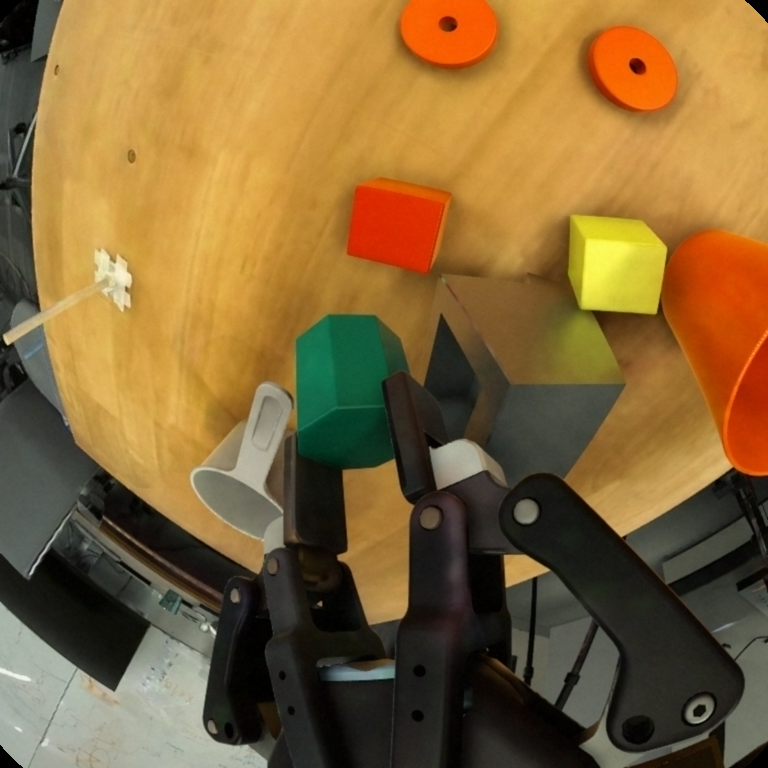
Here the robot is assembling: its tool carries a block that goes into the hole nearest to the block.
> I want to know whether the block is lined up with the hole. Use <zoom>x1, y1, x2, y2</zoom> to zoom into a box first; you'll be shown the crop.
<zoom>250, 200, 590, 540</zoom>
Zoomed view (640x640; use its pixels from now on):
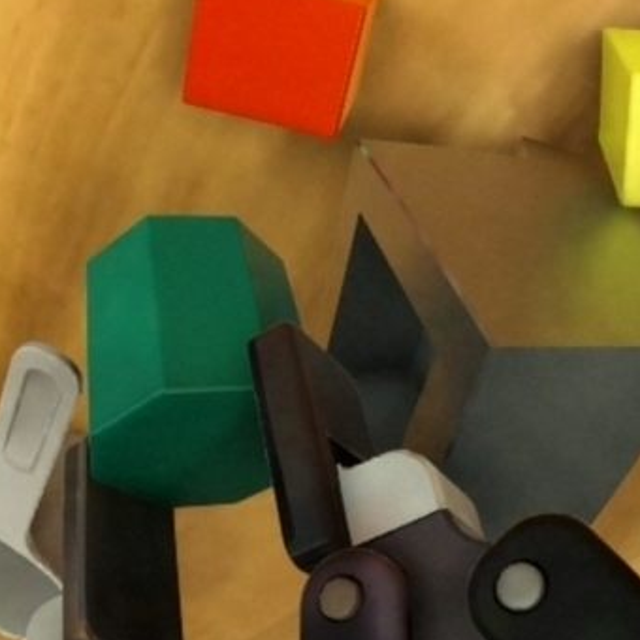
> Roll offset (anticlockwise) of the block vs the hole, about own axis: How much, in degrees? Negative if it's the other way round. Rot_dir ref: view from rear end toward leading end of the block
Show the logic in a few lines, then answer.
Across its leading end, its midline runs from (275,287) to (317,450)
Matched to the hole, that would run from (272,300) to (322,437)
So it's rolled about 11° clockwise
Answer: -11
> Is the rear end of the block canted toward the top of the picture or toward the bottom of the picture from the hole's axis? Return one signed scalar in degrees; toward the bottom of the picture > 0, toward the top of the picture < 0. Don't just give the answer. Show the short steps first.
Leading end at (294,361)
30 mm back along its center line: (128,366)
If it were straight, that would be at (128,362)
The difference has a component of 3.6 px toward the bottom of the picture
At about 5.74 px/mm, that's 3.6 / 5.74 = 0.6 mm
Its rear end leans asin(0.6 / 30) = 1° that way, so its leading end points toward the top of the picture
Answer: +1
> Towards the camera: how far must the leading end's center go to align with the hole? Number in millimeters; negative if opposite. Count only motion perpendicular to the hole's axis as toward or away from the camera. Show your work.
Leading end at (294,361), hole at (366,364)
Gap along the axis ≈ 13.1 mm
Pushed straight in, it lands at (362,360)
Its miss has a component of 3.8 px further from the camera
Scale that way ≈ 1.87 px/mm
Offset = 3.8 / 1.87 = 2.0 mm
Answer: +2.0
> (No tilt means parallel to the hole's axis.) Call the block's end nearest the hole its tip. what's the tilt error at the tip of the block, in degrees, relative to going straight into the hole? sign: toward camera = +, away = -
-3°
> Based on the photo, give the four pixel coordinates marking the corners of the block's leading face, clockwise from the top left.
(284,253), (332,419), (304,476), (266,317)
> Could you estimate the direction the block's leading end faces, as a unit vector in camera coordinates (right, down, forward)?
[0.97, -0.02, 0.24]
